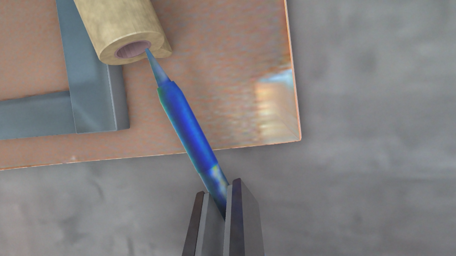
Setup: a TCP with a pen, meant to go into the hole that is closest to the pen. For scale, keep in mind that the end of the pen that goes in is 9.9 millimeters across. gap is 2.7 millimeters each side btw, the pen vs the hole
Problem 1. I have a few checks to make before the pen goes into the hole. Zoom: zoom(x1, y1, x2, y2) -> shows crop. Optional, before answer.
zoom(90, 10, 210, 130)
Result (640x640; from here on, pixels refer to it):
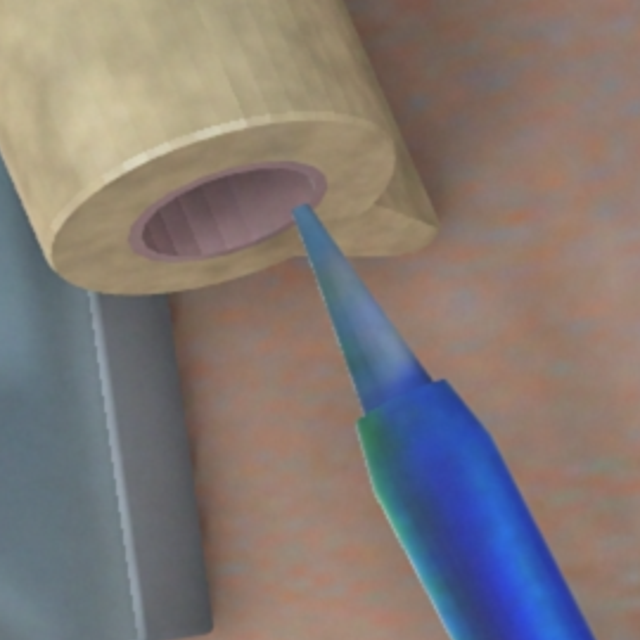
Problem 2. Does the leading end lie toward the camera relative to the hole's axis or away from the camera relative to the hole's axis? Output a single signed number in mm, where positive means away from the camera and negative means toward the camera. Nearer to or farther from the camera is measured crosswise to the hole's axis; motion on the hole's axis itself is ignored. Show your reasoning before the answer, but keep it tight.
Leading end at (300, 207), hole at (230, 213)
Gap along the axis ≈ 2.5 mm
Pushed straight in, it lands at (288, 181)
Its miss has a component of 11.4 px toward the camera
Scale that way ≈ 4.7 px/mm
Offset = 11.4 / 4.7 = 2.4 mm
Answer: -2.4
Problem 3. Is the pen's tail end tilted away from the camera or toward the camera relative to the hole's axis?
away
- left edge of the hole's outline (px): (143, 244)
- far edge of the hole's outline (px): (245, 244)
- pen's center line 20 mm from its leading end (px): (408, 417)
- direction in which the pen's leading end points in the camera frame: [-0.44, -0.89, -0.12]
